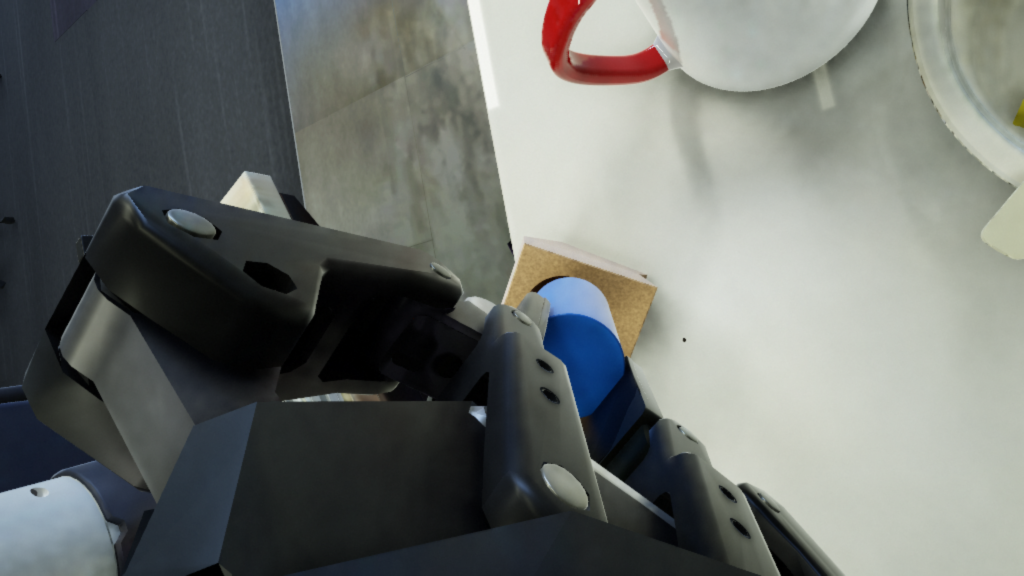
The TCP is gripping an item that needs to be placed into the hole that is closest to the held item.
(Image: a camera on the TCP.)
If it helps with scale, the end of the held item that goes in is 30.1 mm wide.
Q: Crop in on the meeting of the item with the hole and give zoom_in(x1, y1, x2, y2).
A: zoom_in(460, 210, 650, 400)
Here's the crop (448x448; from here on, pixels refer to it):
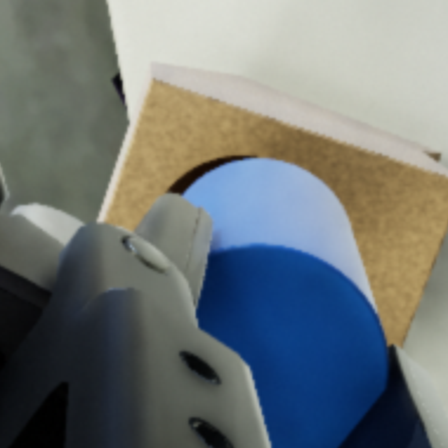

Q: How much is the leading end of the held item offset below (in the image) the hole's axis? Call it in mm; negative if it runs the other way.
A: -2.8

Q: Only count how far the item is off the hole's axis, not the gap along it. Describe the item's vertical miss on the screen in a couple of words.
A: Too far up
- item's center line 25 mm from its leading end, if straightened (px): (274, 291)
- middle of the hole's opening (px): (239, 244)

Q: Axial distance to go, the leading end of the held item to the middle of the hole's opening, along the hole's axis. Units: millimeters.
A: Can't tell exactly from nearly end-on: about 11 to 34 mm. A side view would settle it.
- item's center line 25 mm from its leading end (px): (258, 292)
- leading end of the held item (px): (258, 249)

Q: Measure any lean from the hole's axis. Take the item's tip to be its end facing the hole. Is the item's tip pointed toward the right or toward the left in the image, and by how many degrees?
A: Toward the right, 5°

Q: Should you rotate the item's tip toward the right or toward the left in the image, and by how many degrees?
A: Toward the left, 5°
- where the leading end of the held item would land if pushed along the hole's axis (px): (249, 228)

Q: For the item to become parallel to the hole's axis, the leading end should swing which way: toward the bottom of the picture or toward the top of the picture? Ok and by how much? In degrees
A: 1° down
